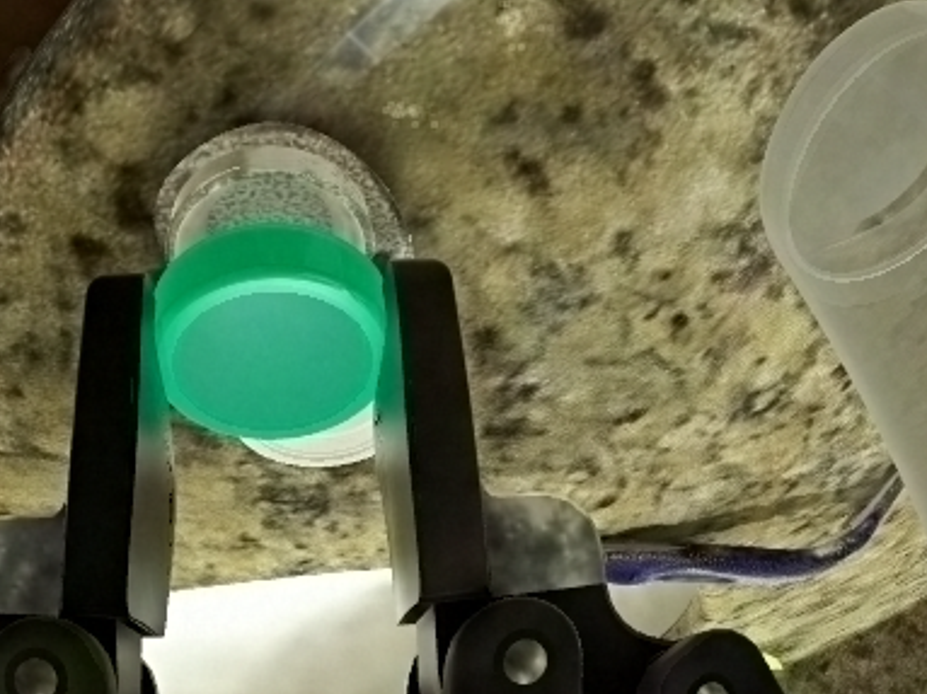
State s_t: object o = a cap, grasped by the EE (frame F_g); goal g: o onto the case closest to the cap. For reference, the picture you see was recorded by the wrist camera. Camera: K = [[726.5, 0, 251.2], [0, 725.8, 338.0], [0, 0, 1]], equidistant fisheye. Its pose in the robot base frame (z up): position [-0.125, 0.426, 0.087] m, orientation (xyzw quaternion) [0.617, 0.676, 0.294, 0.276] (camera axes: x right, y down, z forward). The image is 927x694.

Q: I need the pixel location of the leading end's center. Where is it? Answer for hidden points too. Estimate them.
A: (271, 319)

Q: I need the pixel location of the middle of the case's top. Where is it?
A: (270, 255)

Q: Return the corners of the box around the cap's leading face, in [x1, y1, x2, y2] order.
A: [150, 221, 391, 398]

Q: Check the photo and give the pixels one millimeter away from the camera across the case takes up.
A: 5.7

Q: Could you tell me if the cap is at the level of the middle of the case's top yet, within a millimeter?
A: no

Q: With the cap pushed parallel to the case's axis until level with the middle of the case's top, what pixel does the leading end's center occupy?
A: (270, 278)

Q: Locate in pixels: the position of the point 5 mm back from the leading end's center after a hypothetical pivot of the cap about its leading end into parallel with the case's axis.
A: (271, 348)

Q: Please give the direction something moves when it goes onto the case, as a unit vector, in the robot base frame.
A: [0.00, 0.00, -1.00]

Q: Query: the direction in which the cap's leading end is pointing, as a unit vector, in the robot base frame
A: [0.06, -0.01, -1.00]

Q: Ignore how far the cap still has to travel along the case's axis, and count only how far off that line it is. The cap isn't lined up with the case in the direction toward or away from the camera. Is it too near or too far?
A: Too far

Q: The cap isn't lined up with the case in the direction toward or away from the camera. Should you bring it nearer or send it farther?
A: Nearer

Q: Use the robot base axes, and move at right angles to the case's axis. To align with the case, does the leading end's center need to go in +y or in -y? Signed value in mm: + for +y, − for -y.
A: -0.5

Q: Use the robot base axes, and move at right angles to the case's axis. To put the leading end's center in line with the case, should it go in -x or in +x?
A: -x

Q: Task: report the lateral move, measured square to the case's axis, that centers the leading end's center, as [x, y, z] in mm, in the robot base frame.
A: [-4.1, -0.5, 0.0]

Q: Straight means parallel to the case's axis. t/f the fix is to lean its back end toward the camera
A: false

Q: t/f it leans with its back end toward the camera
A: true
